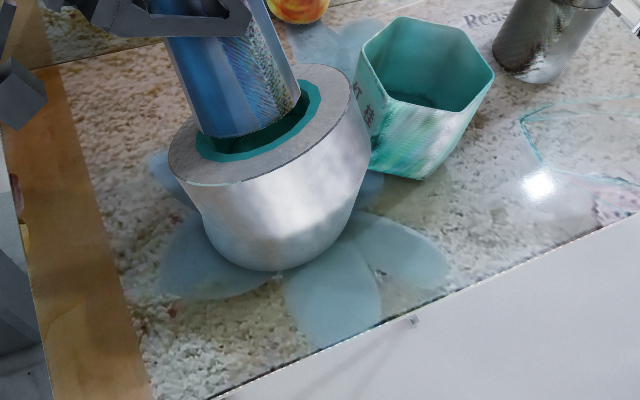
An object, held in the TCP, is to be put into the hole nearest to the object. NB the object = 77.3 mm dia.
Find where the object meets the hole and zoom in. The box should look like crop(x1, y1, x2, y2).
crop(160, 0, 420, 260)
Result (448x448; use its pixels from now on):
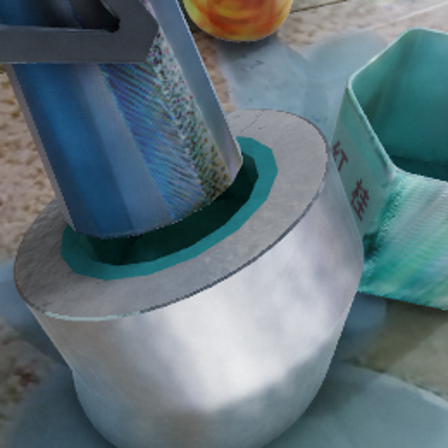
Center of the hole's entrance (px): (166, 202)
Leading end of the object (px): (154, 185)
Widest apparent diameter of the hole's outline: 195 px
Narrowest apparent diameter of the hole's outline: 92 px
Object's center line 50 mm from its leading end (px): (107, 73)
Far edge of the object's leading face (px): (136, 151)
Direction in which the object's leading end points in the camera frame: [0.27, 0.74, 0.61]
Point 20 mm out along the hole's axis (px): (146, 161)
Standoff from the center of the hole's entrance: 4.2 mm
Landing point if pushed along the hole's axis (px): (158, 193)
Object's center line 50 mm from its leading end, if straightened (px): (99, 77)
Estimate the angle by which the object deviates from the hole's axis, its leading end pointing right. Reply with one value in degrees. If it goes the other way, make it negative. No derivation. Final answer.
-4
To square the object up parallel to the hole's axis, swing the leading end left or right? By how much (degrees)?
Right, 4 degrees
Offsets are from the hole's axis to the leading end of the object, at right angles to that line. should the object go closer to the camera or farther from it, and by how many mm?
closer to the camera, 10.4 mm
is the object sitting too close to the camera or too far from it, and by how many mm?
too far from the camera, 10.4 mm
